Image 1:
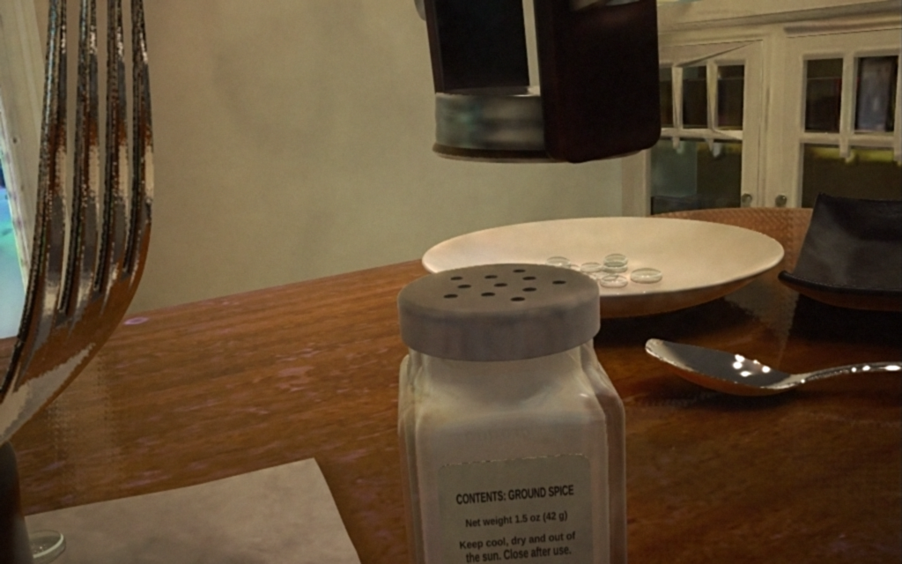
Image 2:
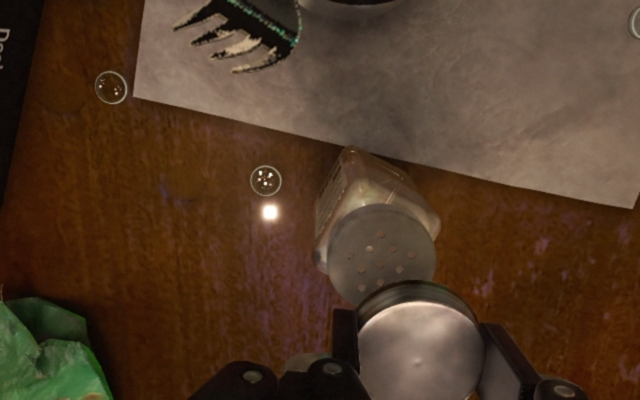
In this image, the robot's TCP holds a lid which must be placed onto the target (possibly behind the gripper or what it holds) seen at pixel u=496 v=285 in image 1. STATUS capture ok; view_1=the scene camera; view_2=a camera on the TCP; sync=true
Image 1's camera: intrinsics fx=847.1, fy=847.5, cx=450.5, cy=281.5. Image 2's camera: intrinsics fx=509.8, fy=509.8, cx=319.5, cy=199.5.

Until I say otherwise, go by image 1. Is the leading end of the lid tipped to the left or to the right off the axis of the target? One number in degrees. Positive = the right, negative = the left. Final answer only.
-2.5
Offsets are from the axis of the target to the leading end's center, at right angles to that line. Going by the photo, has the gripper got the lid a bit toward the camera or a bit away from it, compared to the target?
A bit away from the camera, 15.6 mm.
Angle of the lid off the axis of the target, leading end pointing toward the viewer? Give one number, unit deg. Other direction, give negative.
-0.5
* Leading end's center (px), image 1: [536, 150]
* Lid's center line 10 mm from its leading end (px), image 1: [536, 102]
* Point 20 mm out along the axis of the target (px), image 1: [491, 186]
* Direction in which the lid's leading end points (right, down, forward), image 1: [0.02, 0.97, 0.26]
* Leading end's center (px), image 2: [411, 339]
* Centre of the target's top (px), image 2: [381, 262]
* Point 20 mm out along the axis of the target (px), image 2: [388, 286]
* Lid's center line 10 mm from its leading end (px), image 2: [416, 357]
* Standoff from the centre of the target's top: 24.7 mm
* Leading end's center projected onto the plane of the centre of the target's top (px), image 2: [400, 303]
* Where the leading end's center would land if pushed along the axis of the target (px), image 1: [540, 265]
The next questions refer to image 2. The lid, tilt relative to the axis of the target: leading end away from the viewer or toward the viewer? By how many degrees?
Toward, 1.1°
